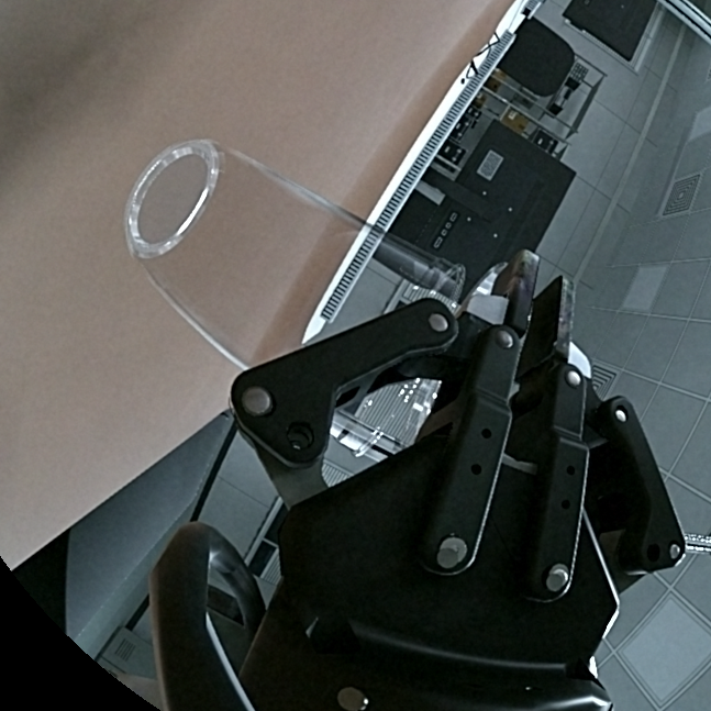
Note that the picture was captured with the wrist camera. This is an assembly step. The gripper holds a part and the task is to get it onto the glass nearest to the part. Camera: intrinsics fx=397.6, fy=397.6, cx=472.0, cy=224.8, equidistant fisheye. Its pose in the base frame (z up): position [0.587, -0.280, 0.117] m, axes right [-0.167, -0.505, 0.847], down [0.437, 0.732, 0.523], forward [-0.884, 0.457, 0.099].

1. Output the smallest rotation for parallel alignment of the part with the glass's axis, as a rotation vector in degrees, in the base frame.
[-2, 1, 0]
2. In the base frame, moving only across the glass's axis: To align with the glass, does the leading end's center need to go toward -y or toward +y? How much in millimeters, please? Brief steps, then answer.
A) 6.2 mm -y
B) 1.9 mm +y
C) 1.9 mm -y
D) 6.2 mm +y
Move toward the bottom of the picture ≈ 10.2 mm, along [0.74, 0.68, 0.00]
Move away from the viewer ≈ -1.0 mm, along [-0.68, 0.74, 0.00]
y: 10.2 × 0.68 + -1.0 × 0.74 = 6.2 mm
=> D
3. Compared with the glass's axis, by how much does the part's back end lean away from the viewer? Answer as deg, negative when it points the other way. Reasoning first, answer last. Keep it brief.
Leading end at (450, 357)
10 mm back along its center line: (469, 367)
If it were straight, that would be at (468, 367)
The difference has a component of 0.1 px toward the viewer
At about 0.59 px/mm, that's 0.1 / 0.59 = 0.2 mm
Its back end leans asin(0.2 / 10) = 1° that way, so its leading end points away from the viewer
=> -1
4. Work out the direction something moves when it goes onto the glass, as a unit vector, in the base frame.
[0.00, 0.00, -1.00]
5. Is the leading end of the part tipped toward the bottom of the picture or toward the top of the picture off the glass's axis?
Down
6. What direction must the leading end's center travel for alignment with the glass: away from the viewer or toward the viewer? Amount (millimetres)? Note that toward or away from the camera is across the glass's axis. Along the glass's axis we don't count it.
Hard to tell from this view: somewhere between 15.0 mm toward and 1.0 mm away. I'd look again from closer, or from another side.
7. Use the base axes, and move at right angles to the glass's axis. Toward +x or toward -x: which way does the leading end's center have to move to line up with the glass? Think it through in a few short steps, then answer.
Move toward the bottom of the picture ≈ 10.2 mm, along [0.74, 0.68, 0.00]
Move away from the viewer ≈ -1.0 mm, along [-0.68, 0.74, 0.00]
x: 10.2 × 0.74 + -1.0 × -0.68 = 8.2 mm
=> +x
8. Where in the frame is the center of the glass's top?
(408, 360)
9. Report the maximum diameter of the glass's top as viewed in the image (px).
219 px
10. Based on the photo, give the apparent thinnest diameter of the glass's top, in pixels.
31 px
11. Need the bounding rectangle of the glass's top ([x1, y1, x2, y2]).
[356, 266, 466, 457]
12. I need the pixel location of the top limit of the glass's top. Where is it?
(460, 267)
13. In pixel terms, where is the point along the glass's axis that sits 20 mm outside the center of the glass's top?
(446, 380)
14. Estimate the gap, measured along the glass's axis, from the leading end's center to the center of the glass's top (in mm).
16.4 mm
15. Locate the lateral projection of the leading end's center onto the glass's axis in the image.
(439, 377)
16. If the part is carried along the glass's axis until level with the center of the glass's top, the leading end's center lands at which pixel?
(418, 340)
